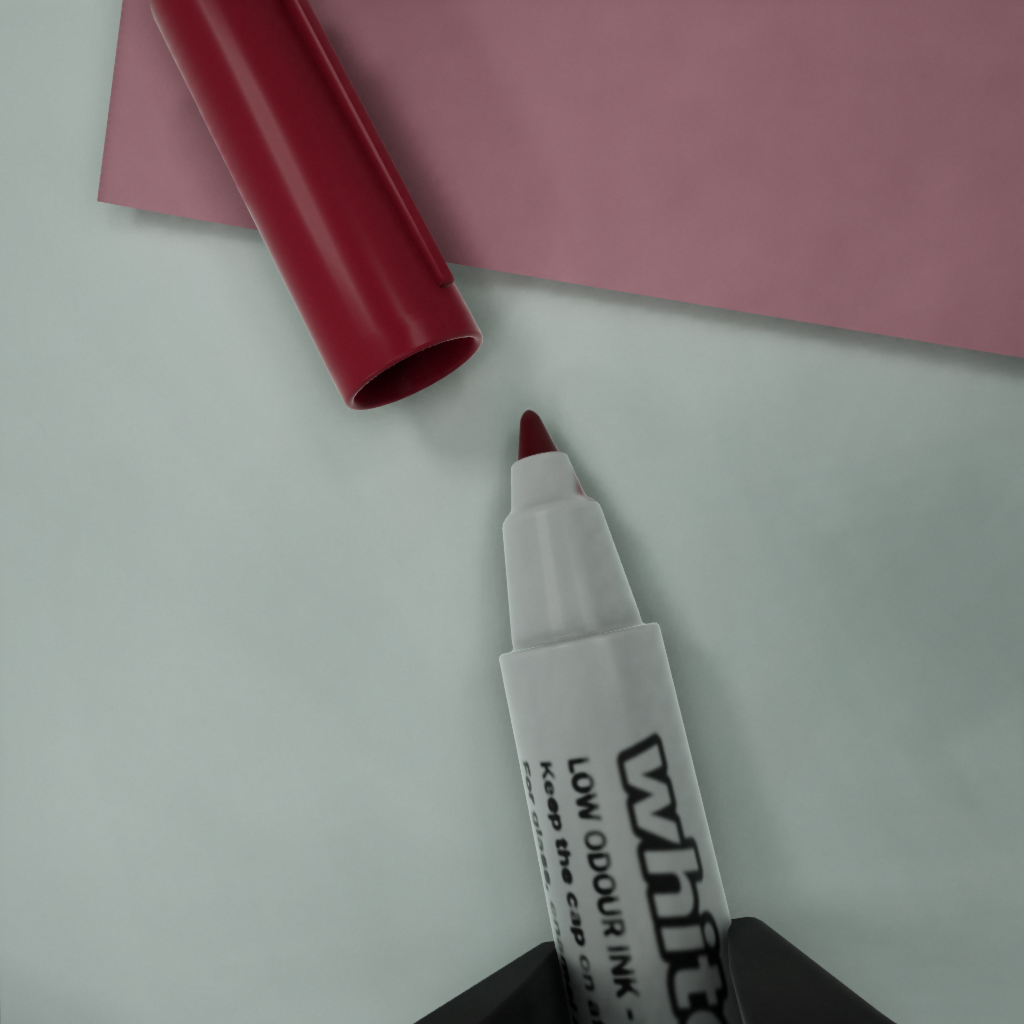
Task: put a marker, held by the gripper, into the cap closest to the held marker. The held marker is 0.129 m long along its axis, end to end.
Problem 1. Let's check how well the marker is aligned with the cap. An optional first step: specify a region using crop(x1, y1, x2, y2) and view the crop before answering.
crop(280, 80, 840, 640)
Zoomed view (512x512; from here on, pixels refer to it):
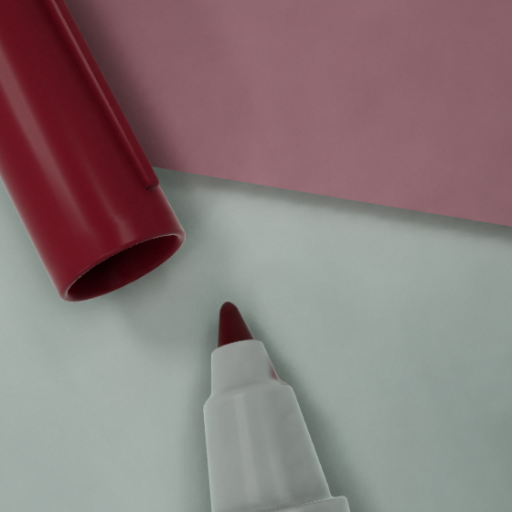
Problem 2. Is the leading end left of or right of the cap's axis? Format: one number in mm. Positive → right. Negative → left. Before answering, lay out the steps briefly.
Leading end at (226, 299), cap at (124, 269)
Gap along the axis ≈ 7.7 mm
Pushed straight in, it lands at (196, 242)
Its miss has a component of 75.6 px right
Scale that way ≈ 8.72 px/mm
Offset = 75.6 / 8.72 = 8.7 mm
Final answer: +8.7
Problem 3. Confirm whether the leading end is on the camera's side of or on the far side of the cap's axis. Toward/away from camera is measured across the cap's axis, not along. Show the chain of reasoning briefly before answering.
Leading end at (226, 299), cap at (124, 269)
Gap along the axis ≈ 7.7 mm
Pushed straight in, it lands at (196, 242)
Its miss has a component of 9.6 px away from the camera
Scale that way ≈ 2.09 px/mm
Offset = 9.6 / 2.09 = 4.6 mm
Final answer: far side
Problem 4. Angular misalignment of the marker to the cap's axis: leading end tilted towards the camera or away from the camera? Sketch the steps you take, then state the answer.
If it were straight, the marker would be seen about 83° from end-on
It's seen about 71° from end-on
Its back end leans 83 - 71 = 12° towards the camera, so its leading end points away from the camera
Final answer: away
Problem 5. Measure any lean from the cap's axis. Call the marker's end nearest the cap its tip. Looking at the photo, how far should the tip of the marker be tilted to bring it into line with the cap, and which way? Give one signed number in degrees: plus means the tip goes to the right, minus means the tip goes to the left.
-15°
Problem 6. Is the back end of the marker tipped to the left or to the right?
left
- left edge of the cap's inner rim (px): (70, 298)
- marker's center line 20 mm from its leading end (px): (262, 465)
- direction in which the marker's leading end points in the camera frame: [-0.20, -0.96, 0.20]
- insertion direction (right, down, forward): [-0.46, -0.89, 0.01]
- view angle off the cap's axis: 76°
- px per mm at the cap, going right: 9.0
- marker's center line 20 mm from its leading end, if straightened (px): (304, 449)
